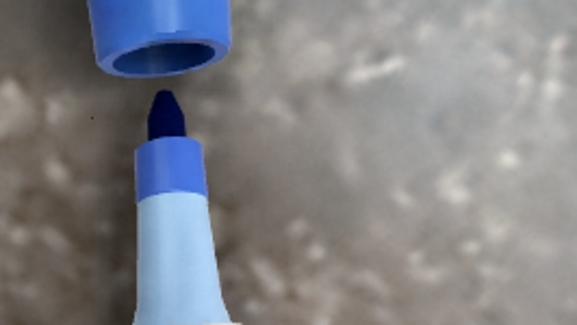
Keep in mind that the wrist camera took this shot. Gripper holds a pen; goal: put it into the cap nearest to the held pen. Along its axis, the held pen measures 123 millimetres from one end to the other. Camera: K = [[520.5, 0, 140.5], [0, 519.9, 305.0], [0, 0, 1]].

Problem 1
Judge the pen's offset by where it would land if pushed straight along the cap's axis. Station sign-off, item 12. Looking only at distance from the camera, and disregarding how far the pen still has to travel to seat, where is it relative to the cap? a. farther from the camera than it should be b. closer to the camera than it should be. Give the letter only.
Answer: a
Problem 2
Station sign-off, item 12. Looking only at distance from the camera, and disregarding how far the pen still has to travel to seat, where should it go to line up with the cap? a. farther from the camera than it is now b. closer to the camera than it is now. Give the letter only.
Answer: b
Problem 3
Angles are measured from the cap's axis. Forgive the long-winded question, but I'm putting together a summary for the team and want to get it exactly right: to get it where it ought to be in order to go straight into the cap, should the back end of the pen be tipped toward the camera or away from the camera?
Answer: Away
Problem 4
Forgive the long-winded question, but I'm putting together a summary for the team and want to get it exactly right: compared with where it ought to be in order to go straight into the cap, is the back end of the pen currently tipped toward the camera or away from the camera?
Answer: Toward
